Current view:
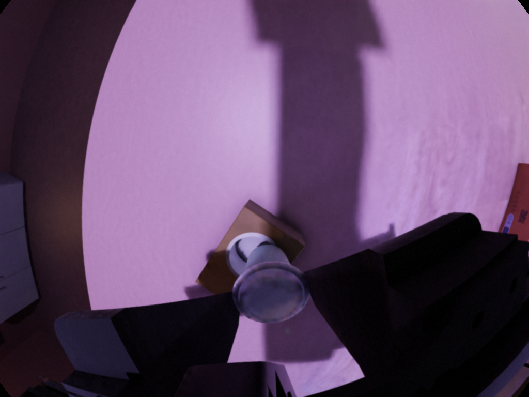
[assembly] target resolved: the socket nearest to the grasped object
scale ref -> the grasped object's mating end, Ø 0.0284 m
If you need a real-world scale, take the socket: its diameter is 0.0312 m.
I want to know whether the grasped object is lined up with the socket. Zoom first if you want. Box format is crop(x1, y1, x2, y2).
crop(210, 200, 340, 330)
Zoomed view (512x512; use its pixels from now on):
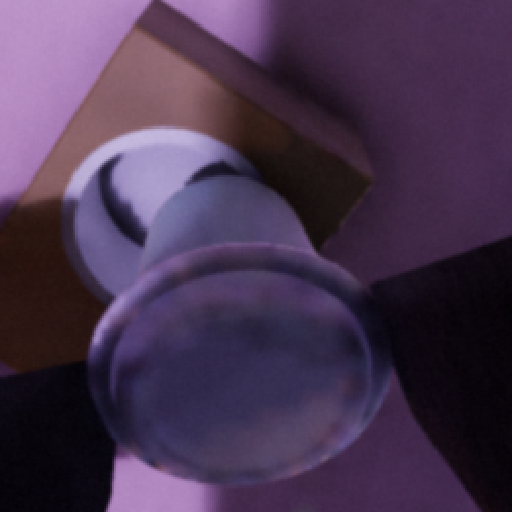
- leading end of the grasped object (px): (223, 240)
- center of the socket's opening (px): (168, 232)
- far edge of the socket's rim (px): (154, 312)
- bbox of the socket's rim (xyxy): [74, 142, 263, 313]
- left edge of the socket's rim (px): (75, 213)
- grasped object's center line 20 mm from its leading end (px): (232, 307)
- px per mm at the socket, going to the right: 6.1
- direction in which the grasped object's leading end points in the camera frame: [-0.05, -0.22, 0.98]
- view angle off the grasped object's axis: 29 degrees
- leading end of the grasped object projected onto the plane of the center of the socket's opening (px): (224, 236)
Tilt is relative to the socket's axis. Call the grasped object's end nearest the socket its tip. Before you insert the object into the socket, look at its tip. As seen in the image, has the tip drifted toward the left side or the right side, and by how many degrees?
The left side, 7 degrees
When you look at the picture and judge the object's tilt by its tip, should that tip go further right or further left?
The tip should go further right.
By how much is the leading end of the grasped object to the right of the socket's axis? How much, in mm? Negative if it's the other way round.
9.1
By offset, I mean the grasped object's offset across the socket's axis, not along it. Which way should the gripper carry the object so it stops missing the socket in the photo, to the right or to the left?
It should carry it to the left.
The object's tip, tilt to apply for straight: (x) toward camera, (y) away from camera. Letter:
y
